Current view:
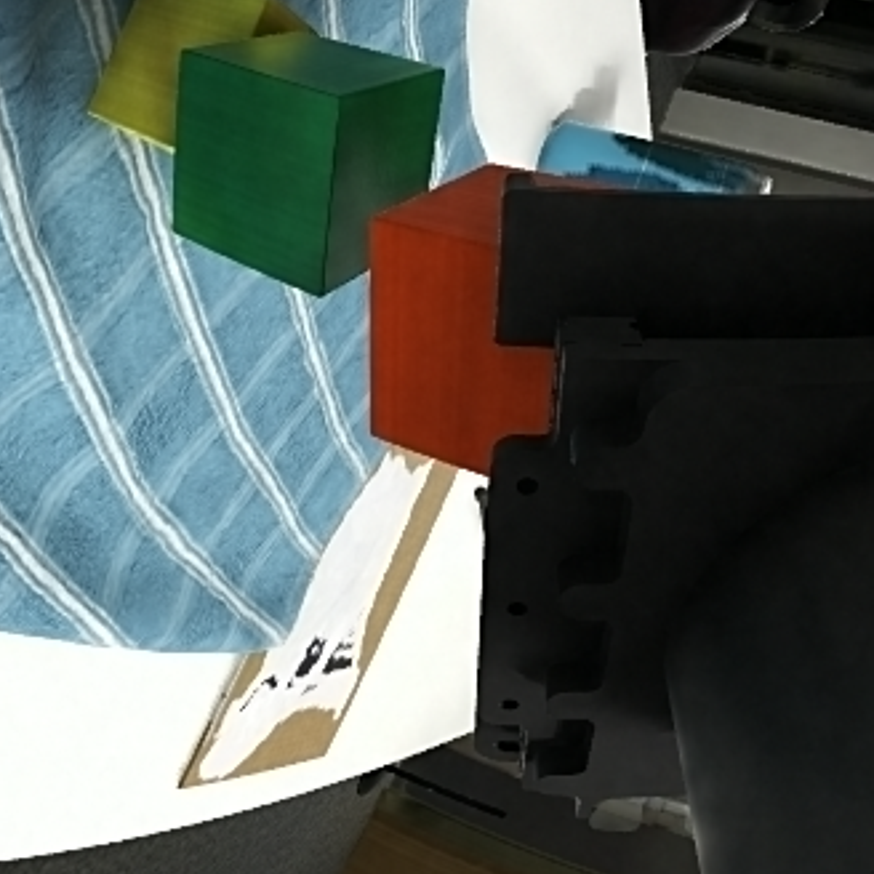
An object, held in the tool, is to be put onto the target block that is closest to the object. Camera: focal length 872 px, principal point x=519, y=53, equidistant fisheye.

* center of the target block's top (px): x=387, y=177
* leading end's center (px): x=431, y=292
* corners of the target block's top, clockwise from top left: x=339, y=96, x=447, y=67, x=425, y=239, x=321, y=301
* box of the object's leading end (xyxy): [367, 161, 488, 437]
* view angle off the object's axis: 63°
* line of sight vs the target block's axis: 62°
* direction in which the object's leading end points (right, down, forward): [-0.90, -0.11, 0.42]
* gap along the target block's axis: 26 mm
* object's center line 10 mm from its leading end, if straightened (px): x=471, y=306
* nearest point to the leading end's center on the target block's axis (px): x=480, y=206
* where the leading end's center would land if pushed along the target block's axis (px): x=334, y=256

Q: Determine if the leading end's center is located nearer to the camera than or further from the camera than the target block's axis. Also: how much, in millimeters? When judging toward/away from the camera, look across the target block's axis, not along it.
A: 12 mm nearer

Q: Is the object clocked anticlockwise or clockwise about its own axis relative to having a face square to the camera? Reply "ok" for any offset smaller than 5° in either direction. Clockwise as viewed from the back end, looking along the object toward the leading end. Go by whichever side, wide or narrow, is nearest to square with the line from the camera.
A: anticlockwise

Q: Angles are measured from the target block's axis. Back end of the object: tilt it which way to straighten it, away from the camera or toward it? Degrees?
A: Away from the camera, 5°

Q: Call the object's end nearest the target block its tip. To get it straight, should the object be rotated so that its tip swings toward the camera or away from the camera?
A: Toward the camera

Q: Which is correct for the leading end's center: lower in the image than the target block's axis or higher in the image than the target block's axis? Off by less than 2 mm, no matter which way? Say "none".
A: lower

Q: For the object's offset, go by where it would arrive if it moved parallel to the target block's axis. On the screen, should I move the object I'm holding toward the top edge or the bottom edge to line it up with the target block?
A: top

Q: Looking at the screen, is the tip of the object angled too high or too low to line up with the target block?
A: Too low

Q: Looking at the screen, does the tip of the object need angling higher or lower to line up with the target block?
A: Higher
